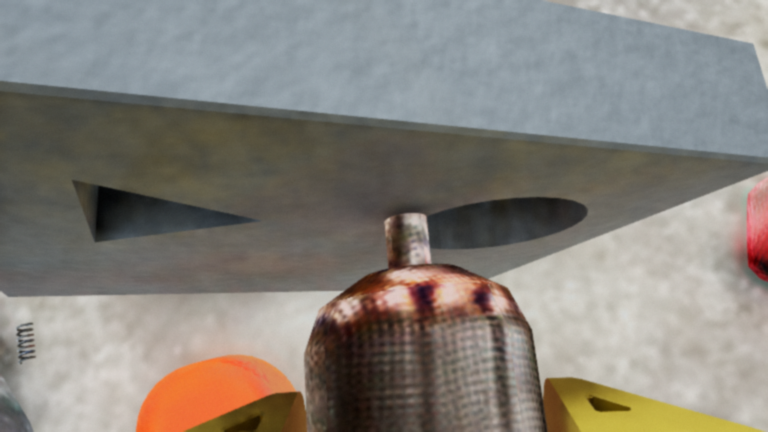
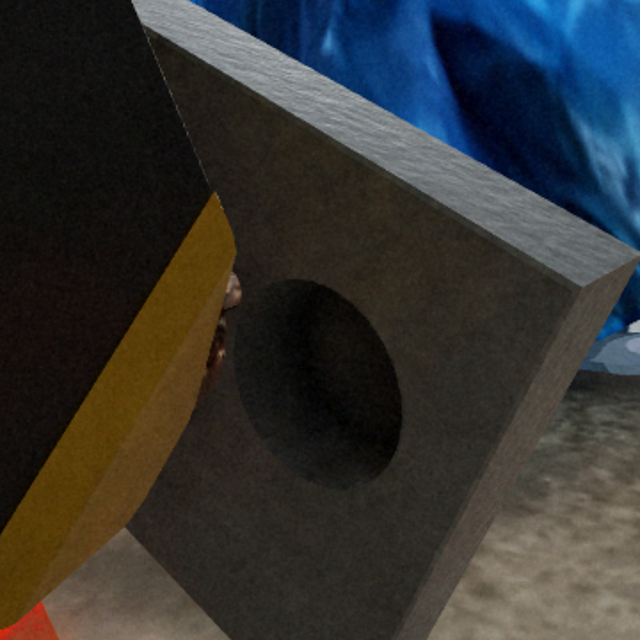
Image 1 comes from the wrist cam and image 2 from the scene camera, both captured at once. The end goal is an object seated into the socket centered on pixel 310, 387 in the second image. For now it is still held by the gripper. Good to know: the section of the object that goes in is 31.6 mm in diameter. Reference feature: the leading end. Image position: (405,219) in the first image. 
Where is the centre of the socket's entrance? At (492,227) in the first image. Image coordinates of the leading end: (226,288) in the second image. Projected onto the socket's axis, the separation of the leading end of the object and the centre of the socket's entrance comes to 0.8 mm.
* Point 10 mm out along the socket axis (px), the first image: (500,280)
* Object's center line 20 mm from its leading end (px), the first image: (416,343)
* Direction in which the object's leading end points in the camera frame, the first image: [-0.07, -0.96, 0.29]
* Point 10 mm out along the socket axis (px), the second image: (264,409)
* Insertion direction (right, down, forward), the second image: [0.62, -0.27, 0.74]
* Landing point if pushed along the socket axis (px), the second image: (230,287)
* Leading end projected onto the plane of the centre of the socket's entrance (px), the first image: (405,214)
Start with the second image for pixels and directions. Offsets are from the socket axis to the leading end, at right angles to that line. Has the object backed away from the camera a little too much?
Yes
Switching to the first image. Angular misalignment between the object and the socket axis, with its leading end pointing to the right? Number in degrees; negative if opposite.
1
